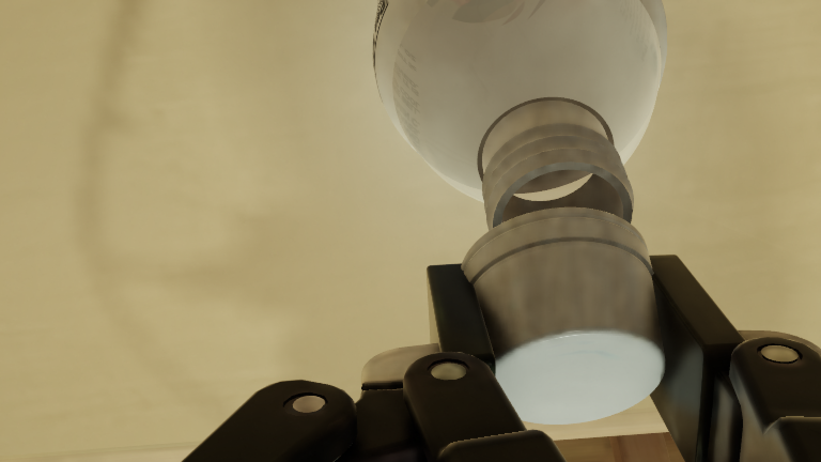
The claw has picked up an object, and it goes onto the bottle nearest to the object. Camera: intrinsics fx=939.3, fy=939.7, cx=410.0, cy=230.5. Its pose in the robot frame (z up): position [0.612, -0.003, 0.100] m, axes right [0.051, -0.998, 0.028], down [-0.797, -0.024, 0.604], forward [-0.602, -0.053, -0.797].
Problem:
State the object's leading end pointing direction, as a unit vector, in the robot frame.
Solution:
[0.23, 0.04, -0.97]

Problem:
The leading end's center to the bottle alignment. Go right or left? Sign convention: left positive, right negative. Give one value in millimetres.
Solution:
-3.6

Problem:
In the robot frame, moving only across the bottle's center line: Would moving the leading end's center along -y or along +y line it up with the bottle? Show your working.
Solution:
Move right ≈ 3.6 mm, along [0.33, -0.94, 0.00]
Move to the far side ≈ -3.5 mm, along [-0.94, -0.33, 0.00]
y: 3.6 × -0.94 + -3.5 × -0.33 = -2.2 mm
=> -y

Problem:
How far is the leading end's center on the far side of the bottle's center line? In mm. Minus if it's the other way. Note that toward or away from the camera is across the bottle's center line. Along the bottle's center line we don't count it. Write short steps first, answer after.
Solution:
Leading end at (552, 267), bottle at (562, 220)
Gap along the axis ≈ 7.7 mm
Pushed straight on, it lands at (546, 240)
Its miss has a component of 15.3 px to the far side
Scale that way ≈ 4.35 px/mm
Offset = 15.3 / 4.35 = 3.5 mm
=> 3.5

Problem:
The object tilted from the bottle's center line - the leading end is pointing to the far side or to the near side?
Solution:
near side

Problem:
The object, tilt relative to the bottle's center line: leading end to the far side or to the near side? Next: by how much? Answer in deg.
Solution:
13 degrees to the near side

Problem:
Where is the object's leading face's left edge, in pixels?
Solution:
(461, 285)

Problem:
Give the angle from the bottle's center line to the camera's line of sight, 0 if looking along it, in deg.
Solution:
38

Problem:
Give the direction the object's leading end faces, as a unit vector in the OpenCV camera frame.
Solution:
[-0.05, -0.77, 0.63]

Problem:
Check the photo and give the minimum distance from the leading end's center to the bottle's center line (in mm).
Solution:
5.0
